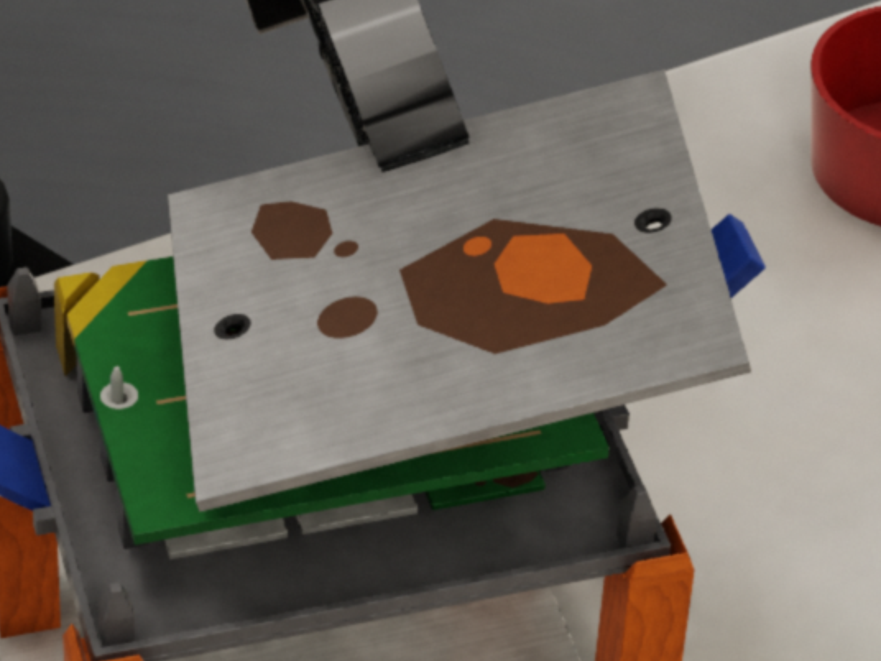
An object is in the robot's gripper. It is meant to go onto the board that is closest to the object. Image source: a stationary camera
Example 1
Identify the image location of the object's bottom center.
(445, 284)
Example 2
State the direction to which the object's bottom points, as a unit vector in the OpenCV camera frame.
[0.19, 0.77, 0.61]
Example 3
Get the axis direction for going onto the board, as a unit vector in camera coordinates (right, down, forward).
[-0.08, 0.76, 0.65]
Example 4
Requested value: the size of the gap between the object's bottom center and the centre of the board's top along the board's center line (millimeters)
34.1 mm
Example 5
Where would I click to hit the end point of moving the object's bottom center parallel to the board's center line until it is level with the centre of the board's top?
(439, 376)
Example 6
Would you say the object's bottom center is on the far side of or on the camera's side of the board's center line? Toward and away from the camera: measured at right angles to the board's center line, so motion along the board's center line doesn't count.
Camera's side
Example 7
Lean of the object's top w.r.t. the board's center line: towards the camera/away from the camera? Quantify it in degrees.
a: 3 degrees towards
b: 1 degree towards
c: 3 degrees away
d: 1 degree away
c
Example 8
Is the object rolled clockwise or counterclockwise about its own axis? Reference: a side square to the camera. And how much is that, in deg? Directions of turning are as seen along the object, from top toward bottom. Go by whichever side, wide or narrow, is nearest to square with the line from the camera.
Clockwise, 4 degrees
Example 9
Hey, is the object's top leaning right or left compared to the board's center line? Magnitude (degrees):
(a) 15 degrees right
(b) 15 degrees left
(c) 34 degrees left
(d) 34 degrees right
b
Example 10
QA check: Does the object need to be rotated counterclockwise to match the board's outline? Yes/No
Yes
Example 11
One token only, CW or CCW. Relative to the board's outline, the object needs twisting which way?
CCW
